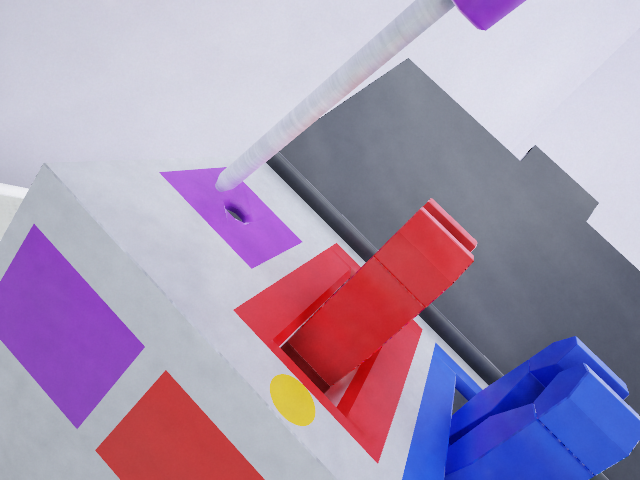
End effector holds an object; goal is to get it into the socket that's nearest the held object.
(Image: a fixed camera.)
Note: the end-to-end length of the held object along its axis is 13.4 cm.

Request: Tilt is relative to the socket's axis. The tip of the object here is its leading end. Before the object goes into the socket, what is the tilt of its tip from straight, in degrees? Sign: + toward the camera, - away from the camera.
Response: -20°

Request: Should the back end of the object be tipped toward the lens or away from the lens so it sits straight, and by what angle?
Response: Away from the lens, 20°

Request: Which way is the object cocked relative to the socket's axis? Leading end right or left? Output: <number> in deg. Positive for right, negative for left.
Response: -9

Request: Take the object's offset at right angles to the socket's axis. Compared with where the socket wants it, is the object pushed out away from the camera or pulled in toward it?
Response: Pulled in

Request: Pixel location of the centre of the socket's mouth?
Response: (238, 210)

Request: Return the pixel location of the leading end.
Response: (219, 187)

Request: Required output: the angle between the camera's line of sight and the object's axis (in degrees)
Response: 46°

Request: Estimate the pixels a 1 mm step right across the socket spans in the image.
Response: 3.6

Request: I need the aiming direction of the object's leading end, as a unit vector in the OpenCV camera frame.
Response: [-0.68, 0.40, 0.61]

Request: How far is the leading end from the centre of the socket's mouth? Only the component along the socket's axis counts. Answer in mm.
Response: 5.5 mm

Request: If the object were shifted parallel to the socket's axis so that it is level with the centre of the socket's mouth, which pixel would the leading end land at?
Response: (207, 203)

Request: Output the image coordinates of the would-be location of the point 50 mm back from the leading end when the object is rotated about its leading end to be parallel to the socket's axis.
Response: (346, 21)

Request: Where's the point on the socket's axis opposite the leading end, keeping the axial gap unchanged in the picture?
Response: (249, 196)
